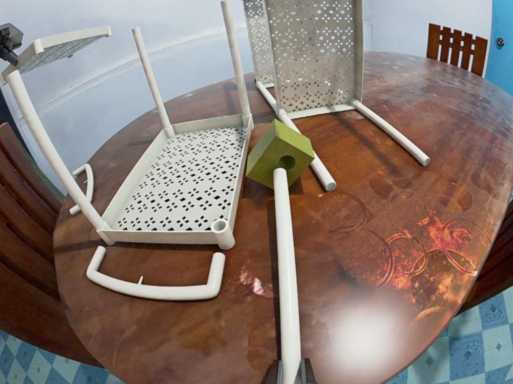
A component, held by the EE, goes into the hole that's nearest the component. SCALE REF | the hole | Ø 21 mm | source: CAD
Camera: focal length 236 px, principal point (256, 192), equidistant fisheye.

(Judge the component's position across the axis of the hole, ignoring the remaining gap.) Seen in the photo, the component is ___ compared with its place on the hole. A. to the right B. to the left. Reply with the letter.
B
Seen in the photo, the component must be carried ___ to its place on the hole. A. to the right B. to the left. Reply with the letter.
A
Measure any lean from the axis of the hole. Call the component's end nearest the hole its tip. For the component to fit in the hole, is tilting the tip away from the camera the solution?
Yes
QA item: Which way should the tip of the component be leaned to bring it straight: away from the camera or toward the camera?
The tip should be leaned 9° away from the camera.
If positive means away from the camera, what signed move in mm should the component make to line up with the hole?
-8.8 mm
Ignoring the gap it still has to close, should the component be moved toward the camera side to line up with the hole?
Yes
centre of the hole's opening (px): (287, 162)
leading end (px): (279, 172)
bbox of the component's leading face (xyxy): [273, 168, 286, 176]
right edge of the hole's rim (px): (295, 161)
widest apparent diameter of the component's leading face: 13 px
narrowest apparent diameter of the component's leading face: 9 px
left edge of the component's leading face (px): (273, 173)
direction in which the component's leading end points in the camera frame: [0.00, -0.77, 0.63]
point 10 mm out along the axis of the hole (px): (287, 167)
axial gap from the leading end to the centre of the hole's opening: 6.7 mm
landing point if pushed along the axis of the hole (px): (279, 169)
